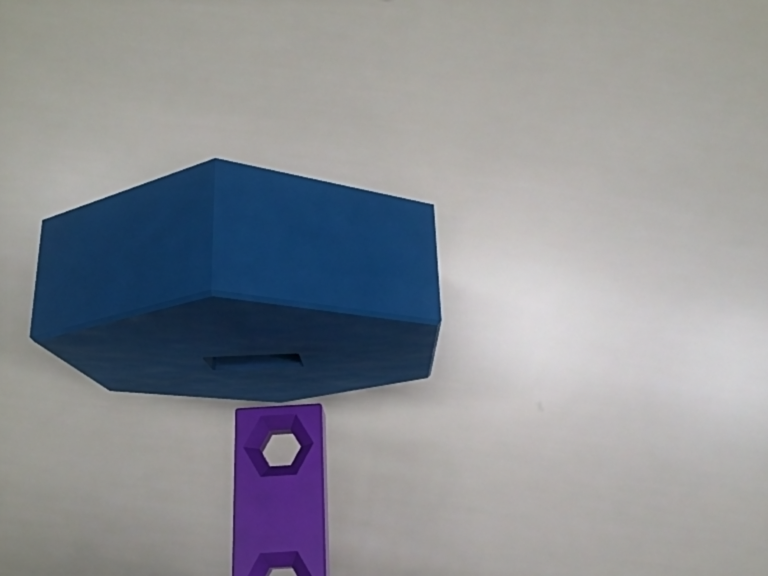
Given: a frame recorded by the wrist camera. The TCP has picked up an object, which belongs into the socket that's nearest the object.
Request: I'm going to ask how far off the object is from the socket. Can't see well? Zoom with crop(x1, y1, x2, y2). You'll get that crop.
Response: crop(90, 226, 440, 576)
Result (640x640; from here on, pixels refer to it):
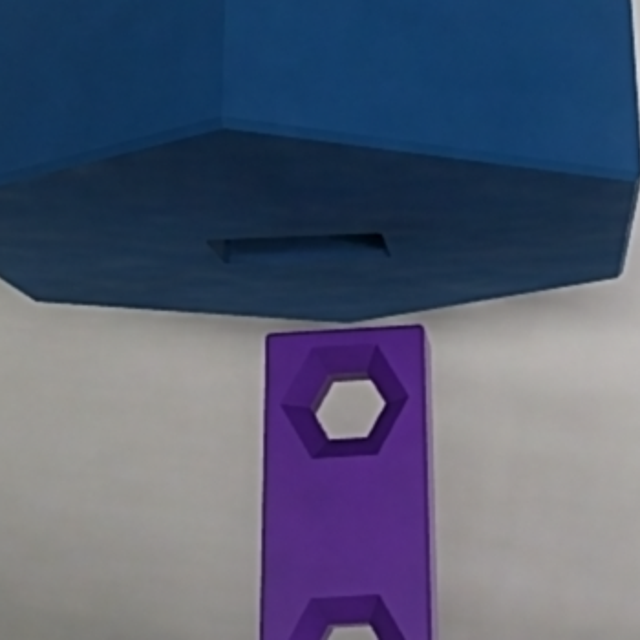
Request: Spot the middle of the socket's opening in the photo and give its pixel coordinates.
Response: (300, 248)
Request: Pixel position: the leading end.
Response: (349, 338)
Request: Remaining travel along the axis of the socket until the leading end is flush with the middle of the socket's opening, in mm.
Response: 8.8 mm
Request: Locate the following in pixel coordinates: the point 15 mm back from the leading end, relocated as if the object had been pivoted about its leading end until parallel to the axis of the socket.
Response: (349, 540)
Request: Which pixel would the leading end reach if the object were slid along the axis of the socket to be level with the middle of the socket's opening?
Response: (350, 228)
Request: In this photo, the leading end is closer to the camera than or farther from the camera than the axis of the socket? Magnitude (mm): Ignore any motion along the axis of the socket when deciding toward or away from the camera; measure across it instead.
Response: 6.5 mm closer
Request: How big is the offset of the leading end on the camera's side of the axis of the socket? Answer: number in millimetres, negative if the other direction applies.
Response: 6.5
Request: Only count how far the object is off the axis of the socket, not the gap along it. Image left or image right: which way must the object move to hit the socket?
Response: Image left
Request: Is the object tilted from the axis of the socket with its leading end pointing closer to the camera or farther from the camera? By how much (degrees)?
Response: 4° farther
